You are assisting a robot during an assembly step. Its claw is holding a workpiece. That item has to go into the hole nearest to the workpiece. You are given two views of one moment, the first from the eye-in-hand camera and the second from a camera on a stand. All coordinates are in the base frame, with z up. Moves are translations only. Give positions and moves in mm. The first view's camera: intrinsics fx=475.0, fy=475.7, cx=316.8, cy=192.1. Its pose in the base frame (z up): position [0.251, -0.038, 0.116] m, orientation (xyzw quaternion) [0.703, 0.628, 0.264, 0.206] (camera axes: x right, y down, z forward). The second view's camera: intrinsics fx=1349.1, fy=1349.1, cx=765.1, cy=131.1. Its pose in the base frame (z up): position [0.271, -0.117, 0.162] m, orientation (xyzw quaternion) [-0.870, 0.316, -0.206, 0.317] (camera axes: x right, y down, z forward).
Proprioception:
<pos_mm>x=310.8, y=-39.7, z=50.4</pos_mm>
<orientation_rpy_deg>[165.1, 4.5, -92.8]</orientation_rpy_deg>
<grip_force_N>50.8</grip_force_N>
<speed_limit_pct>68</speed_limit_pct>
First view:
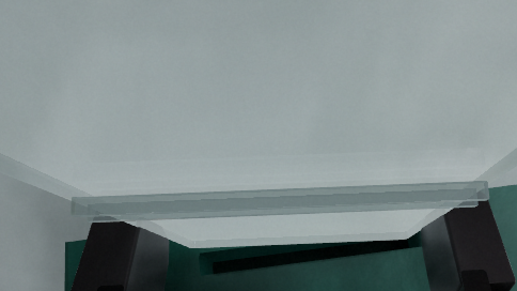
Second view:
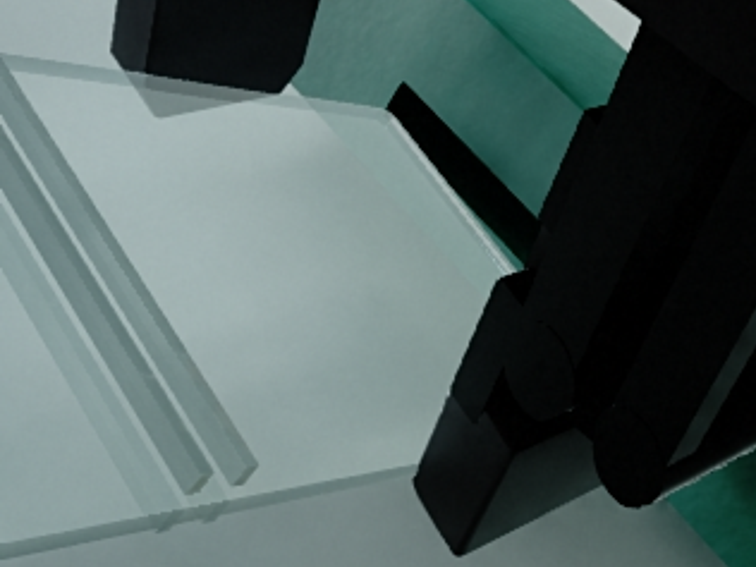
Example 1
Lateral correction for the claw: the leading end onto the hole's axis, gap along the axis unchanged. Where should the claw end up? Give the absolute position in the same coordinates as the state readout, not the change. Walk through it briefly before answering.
Now at x=310.8, y=-39.7, z=50.4
Move by x=1.1, y=2.7, z=1.5
x: 310.8 + 1.1 = 311.9
y: -39.7 + 2.7 = -37.0
z: 50.4 + 1.5 = 51.9
Answer: x=311.9, y=-37.0, z=51.9
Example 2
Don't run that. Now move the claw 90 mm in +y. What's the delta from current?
x=0.0, y=90.0, z=0.0
